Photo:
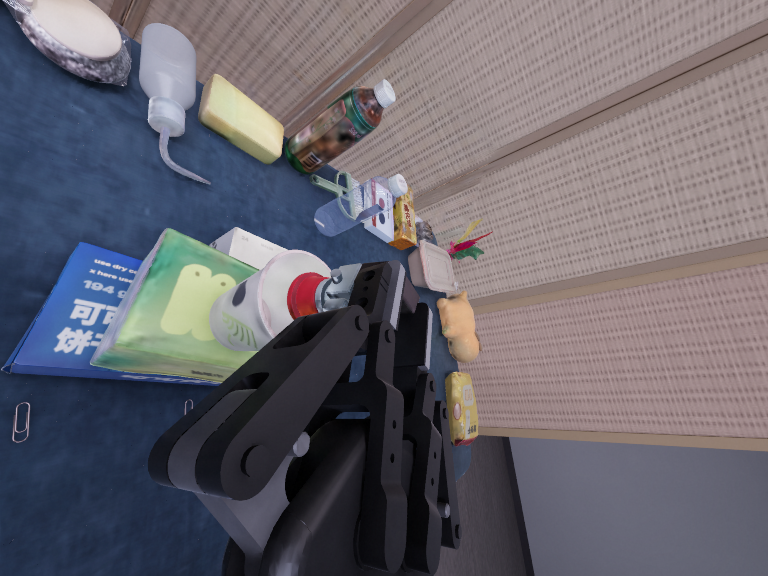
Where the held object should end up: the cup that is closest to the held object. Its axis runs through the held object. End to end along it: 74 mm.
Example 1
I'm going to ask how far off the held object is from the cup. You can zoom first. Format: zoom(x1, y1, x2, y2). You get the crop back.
zoom(170, 180, 440, 450)
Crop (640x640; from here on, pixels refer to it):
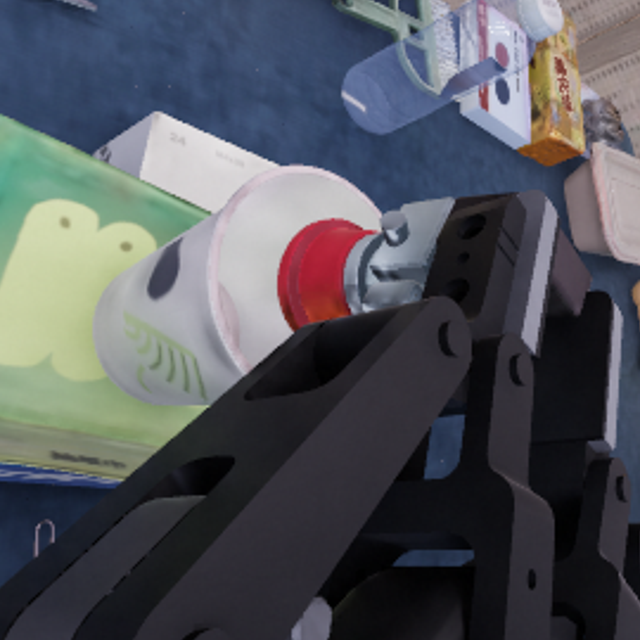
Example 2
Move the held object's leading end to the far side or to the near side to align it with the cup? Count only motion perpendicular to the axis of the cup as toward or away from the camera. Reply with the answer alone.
Far side
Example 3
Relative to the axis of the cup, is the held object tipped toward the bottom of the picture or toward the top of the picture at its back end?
Down
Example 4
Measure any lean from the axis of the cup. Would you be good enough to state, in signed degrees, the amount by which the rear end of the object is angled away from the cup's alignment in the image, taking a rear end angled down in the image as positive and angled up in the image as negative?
+9°
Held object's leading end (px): (328, 285)
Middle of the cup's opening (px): (325, 286)
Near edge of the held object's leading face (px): (275, 301)
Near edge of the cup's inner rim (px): (224, 318)
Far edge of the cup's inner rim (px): (401, 263)
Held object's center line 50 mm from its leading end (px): (470, 275)
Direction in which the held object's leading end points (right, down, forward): [-0.83, 0.07, 0.56]
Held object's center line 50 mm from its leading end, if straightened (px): (464, 243)
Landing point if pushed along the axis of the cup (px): (311, 290)
